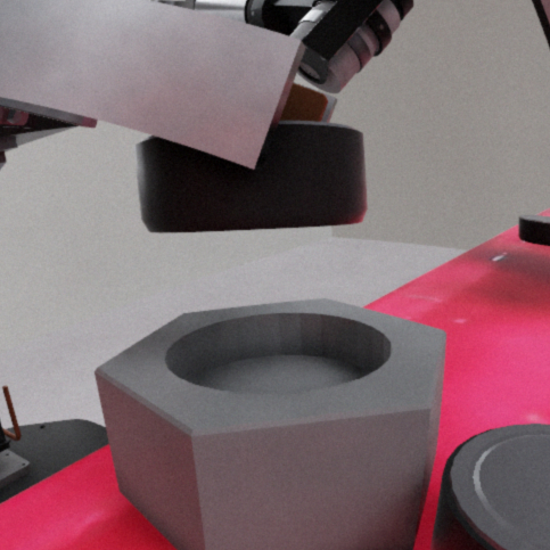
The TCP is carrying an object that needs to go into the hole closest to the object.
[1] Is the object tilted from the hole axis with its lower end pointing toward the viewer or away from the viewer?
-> toward
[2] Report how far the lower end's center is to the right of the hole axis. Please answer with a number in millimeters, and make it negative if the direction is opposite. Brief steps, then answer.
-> Lower end at (255, 223), hole at (277, 345)
Gap along the axis ≈ 18.6 mm
Pushed straight in, it lands at (265, 335)
Its miss has a component of 12.0 px to the left
Scale that way ≈ 6.21 px/mm
Offset = 12.0 / 6.21 = 1.9 mm
Answer: -1.9
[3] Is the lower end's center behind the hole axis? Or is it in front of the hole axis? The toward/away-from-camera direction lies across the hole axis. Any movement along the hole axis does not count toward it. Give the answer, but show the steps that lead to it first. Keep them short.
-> Lower end at (255, 223), hole at (277, 345)
Gap along the axis ≈ 18.6 mm
Pushed straight in, it lands at (265, 335)
Its miss has a component of 10.9 px away from the viewer
Scale that way ≈ 2.05 px/mm
Offset = 10.9 / 2.05 = 5.3 mm
Answer: behind
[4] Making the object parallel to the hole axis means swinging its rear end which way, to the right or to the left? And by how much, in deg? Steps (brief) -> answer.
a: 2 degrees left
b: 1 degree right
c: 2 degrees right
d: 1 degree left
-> Lower end at (255, 223)
10 mm back along its center line: (250, 159)
If it were straight, that would be at (247, 159)
The difference has a component of 2.2 px to the right
At about 6.57 px/mm, that's 2.2 / 6.57 = 0.3 mm
Its rear end leans asin(0.3 / 10) = 2° that way, so its lower end points to the left
Answer: a
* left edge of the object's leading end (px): (146, 230)
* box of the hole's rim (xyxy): [165, 312, 392, 392]
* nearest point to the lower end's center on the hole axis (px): (268, 226)
